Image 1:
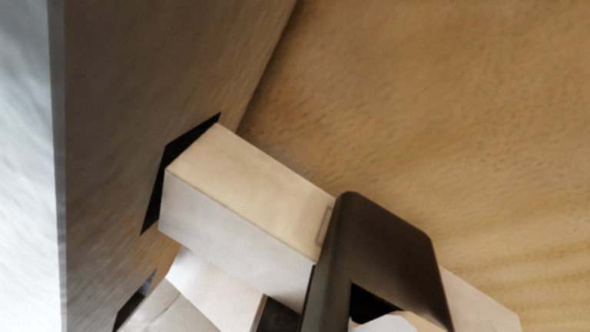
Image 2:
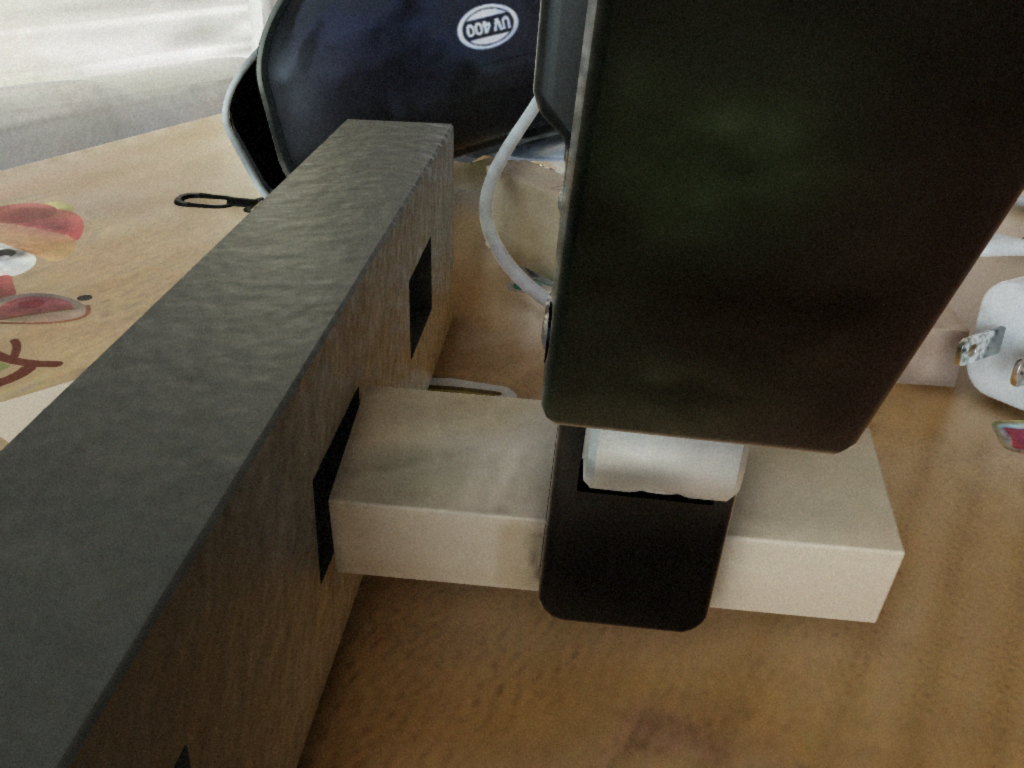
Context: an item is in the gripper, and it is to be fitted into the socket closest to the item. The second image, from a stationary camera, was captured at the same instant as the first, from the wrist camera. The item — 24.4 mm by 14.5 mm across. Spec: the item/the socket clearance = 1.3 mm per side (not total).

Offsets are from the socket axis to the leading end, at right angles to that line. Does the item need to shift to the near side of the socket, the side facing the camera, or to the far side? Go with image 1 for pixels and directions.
far

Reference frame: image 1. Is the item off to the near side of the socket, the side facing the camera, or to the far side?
near

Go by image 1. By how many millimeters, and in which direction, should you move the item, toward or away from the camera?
0.7 mm away from the camera
